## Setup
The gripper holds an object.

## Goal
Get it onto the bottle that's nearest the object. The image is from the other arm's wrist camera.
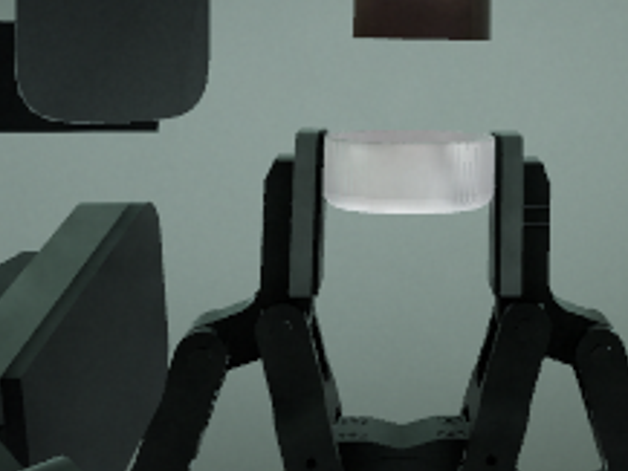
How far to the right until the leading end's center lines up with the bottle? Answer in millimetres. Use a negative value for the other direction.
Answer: 2

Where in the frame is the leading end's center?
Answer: (410, 135)

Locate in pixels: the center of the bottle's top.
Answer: (422, 39)

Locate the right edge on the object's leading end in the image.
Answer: (496, 136)

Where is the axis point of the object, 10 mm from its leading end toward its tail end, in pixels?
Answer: (409, 177)

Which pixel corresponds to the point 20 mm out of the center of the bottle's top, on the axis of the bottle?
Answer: (420, 119)

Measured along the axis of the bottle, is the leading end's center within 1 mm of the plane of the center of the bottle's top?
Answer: no

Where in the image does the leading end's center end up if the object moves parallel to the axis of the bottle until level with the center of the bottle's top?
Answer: (412, 39)

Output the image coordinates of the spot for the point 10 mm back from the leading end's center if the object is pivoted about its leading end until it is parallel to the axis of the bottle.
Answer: (409, 177)
